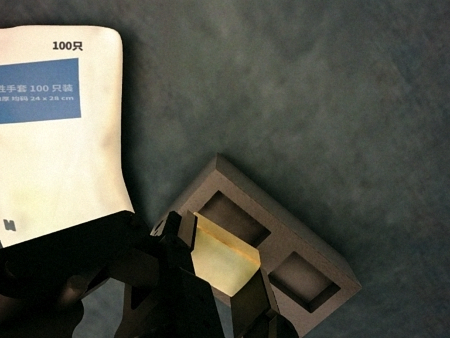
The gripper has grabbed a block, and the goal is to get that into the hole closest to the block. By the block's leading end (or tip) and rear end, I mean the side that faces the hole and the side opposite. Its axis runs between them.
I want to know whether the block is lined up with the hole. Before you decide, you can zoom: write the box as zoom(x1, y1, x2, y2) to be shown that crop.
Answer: zoom(130, 130, 300, 300)
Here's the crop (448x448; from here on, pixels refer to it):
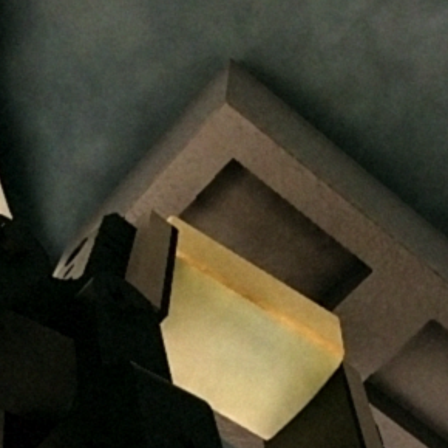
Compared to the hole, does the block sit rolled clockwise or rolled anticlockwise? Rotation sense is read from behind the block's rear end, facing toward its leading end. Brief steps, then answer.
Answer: Across its leading end, its midline runs from (140, 256) to (304, 355)
Matched to the hole, that would run from (147, 248) to (297, 362)
So it's rolled about 7° anticlockwise
=> anticlockwise
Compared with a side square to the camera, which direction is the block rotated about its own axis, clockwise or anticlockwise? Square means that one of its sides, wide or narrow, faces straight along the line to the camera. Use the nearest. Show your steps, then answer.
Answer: Across its leading end, its midline runs from (140, 256) to (304, 355)
Square to the camera, that would run from (125, 298) to (321, 315)
So it's rolled about 29° clockwise
=> clockwise
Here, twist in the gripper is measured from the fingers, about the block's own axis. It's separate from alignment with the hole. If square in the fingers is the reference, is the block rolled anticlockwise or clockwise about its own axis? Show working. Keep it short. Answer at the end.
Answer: Across its leading end, its midline runs from (140, 256) to (304, 355)
Square in the fingers, that would run from (147, 247) to (297, 363)
So it's rolled about 7° anticlockwise
=> anticlockwise
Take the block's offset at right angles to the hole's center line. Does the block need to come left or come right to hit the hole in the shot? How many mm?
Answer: Right, 8.6 mm
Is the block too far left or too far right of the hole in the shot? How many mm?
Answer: Left, 8.6 mm
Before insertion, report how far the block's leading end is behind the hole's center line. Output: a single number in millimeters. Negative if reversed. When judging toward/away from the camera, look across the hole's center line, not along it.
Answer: -0.2
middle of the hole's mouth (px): (265, 255)
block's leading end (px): (223, 306)
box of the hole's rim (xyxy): [155, 157, 374, 346]
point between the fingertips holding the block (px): (222, 336)
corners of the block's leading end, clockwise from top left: (172, 211), (338, 313), (271, 395), (109, 299)
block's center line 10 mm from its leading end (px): (221, 334)
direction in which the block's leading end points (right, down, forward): [0.02, -0.30, 0.95]
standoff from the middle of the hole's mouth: 22.5 mm
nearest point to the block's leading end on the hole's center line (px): (265, 309)
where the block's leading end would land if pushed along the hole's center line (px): (228, 253)
